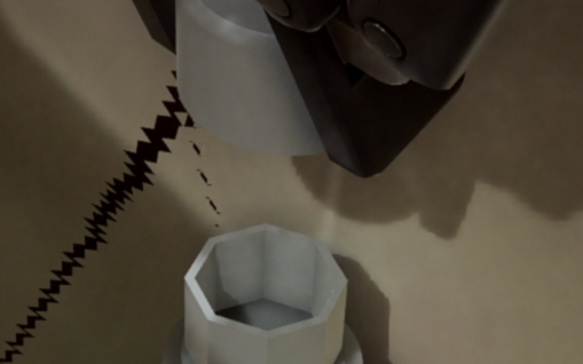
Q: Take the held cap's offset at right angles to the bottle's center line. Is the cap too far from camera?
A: Yes
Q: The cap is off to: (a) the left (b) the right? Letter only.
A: b
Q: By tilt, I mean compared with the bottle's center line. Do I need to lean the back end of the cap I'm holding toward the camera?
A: No.
